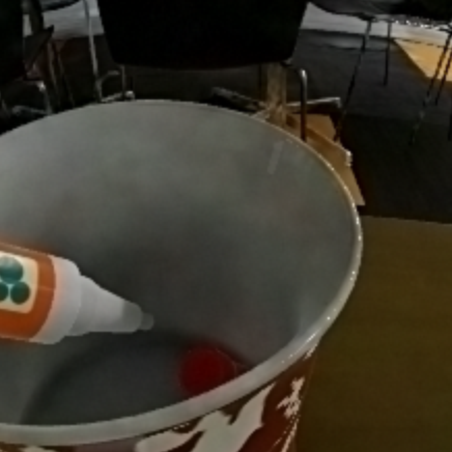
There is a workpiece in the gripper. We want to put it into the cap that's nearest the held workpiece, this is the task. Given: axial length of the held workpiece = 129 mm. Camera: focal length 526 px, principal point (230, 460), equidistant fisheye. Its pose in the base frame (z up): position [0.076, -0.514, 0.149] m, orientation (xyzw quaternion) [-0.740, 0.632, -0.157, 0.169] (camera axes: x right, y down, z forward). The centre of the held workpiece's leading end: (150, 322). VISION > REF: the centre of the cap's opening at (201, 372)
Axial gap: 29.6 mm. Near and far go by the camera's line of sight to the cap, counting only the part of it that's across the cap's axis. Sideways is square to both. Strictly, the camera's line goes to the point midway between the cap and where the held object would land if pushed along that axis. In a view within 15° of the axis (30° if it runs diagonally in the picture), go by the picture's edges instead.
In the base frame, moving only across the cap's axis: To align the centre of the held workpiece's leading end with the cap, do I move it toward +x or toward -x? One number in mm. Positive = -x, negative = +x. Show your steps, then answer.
Move toward the bottom of the picture ≈ 7.5 mm, along [-0.80, 0.21, -0.57]
Move away from the viewer ≈ 4.9 mm, along [0.45, 0.84, -0.31]
x: 7.5 × -0.8 + 4.9 × 0.45 = -3.8 mm
Answer: 3.8

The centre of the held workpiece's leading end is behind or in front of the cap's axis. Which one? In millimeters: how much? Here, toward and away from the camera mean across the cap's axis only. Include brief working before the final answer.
Leading end at (150, 322), cap at (201, 372)
Gap along the axis ≈ 29.6 mm
Pushed straight in, it lands at (224, 351)
Its miss has a component of 14.4 px toward the viewer
Scale that way ≈ 2.95 px/mm
Offset = 14.4 / 2.95 = 4.9 mm
Answer: 4.9 mm in front

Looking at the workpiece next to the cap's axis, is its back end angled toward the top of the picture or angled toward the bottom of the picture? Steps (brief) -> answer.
Leading end at (150, 322)
30 mm back along its center line: (33, 296)
If it were straight, that would be at (42, 283)
The difference has a component of 15.3 px toward the bottom of the picture
At about 5.43 px/mm, that's 15.3 / 5.43 = 2.8 mm
Its back end leans asin(2.8 / 30) = 5° that way, so its leading end points toward the top of the picture
Answer: down

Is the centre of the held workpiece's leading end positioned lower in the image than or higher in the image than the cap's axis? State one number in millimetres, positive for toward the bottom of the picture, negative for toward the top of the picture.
-7.5

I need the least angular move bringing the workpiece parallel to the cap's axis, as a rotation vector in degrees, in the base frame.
[5, 4, 0]

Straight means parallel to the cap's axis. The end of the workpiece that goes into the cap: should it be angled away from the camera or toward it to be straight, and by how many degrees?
Away from the camera, 4°

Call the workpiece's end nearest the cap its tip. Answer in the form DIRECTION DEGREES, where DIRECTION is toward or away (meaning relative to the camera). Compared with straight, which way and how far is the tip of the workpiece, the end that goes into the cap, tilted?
toward 4

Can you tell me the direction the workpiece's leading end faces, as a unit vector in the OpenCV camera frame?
[0.62, -0.01, 0.78]
